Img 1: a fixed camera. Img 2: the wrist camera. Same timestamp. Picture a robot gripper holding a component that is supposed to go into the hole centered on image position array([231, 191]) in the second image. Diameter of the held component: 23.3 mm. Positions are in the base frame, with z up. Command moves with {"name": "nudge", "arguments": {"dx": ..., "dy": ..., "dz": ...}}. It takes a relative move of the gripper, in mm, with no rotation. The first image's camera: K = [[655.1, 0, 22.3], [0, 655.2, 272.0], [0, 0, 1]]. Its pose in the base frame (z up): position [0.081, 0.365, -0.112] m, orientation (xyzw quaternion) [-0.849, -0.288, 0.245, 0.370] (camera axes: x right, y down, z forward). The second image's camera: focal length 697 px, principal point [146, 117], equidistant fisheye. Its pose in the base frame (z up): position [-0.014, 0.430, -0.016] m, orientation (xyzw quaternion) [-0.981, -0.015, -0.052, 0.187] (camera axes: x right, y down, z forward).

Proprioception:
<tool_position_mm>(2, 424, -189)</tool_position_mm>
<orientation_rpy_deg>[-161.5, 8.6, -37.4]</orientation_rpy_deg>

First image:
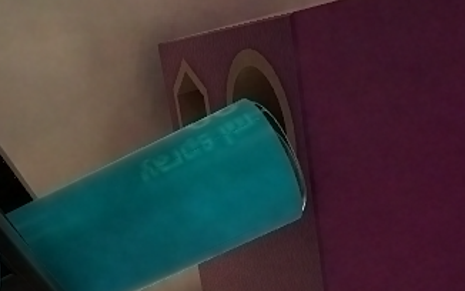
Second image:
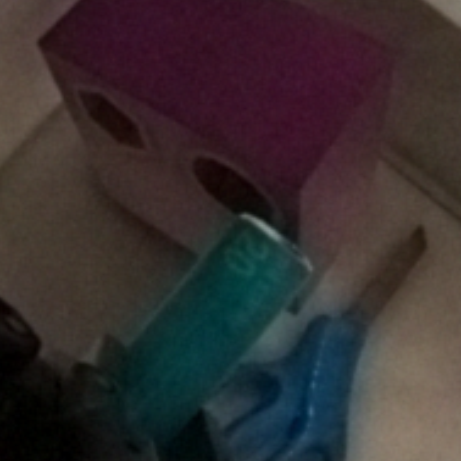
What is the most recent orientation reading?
[-161.5, 8.6, -37.4]
